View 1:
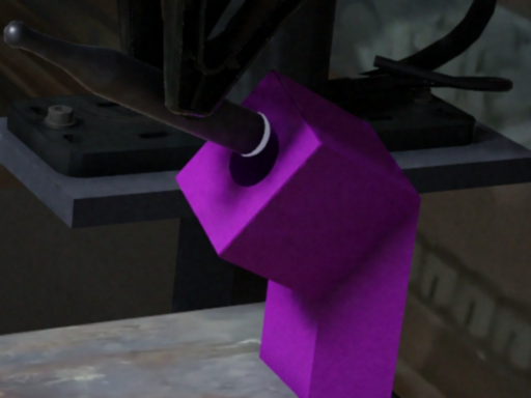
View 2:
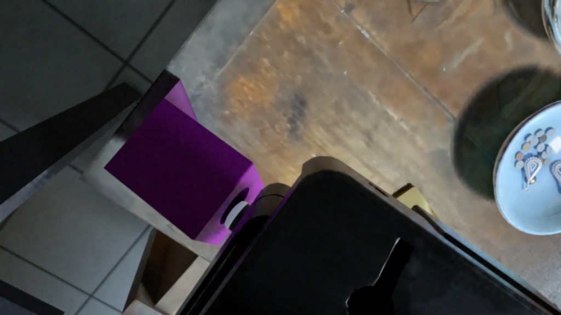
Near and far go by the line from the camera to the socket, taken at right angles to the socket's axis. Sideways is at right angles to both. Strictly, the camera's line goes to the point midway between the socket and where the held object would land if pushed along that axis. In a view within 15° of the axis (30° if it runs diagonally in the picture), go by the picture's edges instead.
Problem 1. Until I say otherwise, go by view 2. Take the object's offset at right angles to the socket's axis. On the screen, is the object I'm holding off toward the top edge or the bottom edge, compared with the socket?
bottom
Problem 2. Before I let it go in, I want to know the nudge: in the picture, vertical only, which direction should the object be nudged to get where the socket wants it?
Up
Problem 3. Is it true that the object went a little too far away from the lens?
No
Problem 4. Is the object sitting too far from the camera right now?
No
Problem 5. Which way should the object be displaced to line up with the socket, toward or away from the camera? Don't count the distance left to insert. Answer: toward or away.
away
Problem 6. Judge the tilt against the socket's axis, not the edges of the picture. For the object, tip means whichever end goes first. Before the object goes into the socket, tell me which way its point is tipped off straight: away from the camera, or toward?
Toward
